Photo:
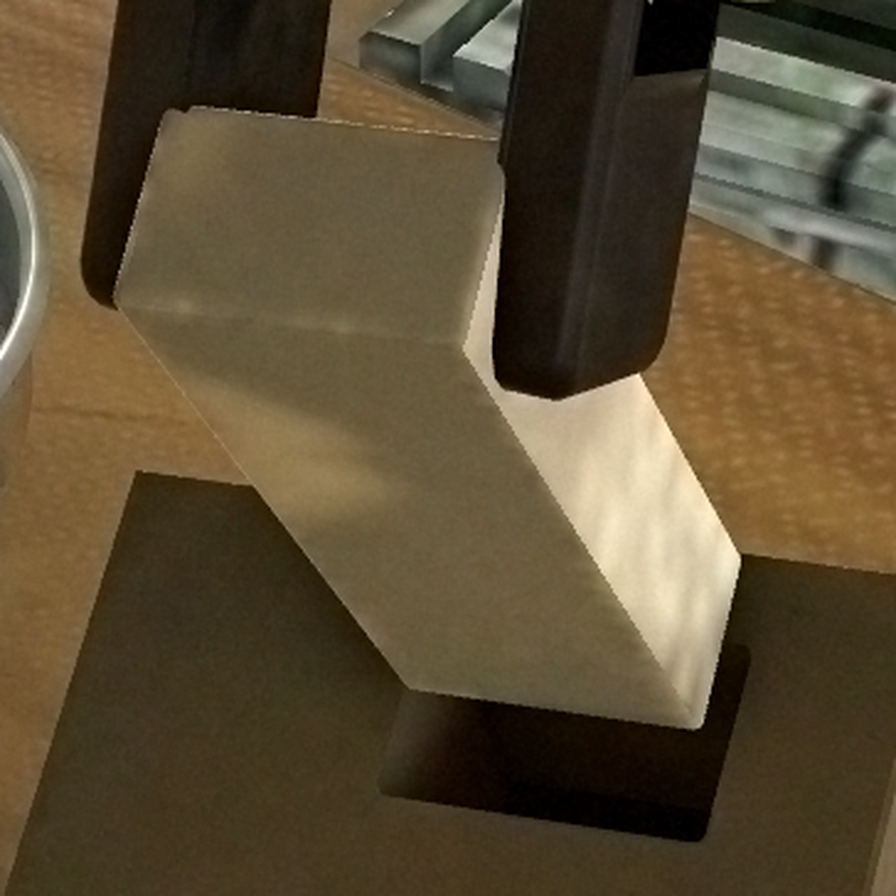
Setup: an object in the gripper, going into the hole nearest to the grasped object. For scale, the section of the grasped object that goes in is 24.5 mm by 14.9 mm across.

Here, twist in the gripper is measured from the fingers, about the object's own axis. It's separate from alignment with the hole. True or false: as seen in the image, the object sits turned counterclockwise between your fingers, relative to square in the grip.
True
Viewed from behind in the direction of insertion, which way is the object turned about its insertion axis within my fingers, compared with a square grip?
Anticlockwise
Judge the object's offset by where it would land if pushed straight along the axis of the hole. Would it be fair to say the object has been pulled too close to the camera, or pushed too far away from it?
pushed
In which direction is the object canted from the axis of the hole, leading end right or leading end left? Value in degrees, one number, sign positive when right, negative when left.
+5
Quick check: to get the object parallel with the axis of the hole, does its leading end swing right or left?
Left
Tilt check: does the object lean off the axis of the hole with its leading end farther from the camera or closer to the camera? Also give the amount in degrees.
Farther, 5°
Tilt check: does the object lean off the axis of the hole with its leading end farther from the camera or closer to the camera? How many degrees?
Farther, 5°
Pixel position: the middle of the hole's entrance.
(563, 720)
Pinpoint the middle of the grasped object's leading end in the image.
(574, 623)
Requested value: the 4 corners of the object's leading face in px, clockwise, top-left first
(447, 516), (744, 556), (704, 734), (405, 691)
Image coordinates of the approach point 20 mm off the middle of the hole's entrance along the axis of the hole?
(514, 603)
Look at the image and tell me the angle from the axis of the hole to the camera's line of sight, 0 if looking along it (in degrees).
28°
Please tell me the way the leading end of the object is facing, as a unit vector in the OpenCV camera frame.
[0.23, 0.33, 0.91]
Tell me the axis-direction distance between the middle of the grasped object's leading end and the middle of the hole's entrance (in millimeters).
3.5 mm
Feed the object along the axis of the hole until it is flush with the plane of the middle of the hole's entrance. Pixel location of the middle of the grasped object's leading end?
(582, 644)
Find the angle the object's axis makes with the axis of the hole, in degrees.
7°
